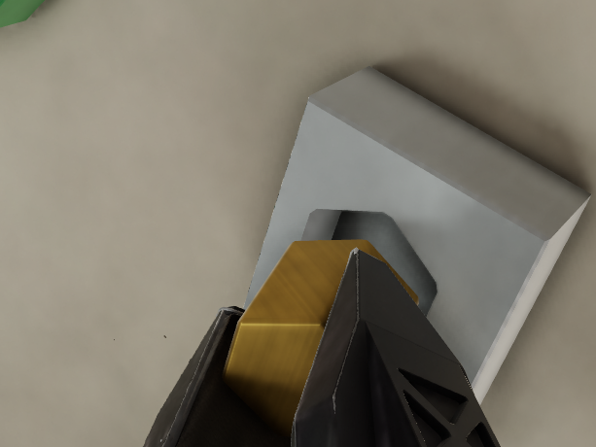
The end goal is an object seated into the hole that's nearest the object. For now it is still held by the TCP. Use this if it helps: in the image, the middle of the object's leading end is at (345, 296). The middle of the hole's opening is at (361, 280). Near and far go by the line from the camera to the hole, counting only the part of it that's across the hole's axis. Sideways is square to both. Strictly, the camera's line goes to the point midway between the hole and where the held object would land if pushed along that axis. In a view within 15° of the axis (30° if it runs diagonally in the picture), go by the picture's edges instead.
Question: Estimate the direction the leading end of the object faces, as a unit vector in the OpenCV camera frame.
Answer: [0.26, -0.57, 0.78]

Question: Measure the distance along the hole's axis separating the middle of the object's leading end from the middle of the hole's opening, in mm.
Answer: 5 mm

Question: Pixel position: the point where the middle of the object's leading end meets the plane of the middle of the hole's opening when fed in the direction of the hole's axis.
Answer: (362, 282)

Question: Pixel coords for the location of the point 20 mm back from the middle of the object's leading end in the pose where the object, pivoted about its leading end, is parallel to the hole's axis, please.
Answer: (268, 361)

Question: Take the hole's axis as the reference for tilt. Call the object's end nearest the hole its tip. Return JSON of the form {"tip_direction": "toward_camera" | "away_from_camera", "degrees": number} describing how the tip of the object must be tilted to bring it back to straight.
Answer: {"tip_direction": "toward_camera", "degrees": 2}

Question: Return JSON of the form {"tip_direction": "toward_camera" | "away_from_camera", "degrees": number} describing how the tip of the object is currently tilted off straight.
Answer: {"tip_direction": "away_from_camera", "degrees": 2}

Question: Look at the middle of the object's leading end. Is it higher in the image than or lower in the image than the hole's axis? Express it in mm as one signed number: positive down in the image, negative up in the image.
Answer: 0

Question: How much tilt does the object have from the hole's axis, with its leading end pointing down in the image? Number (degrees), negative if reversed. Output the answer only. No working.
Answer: -14
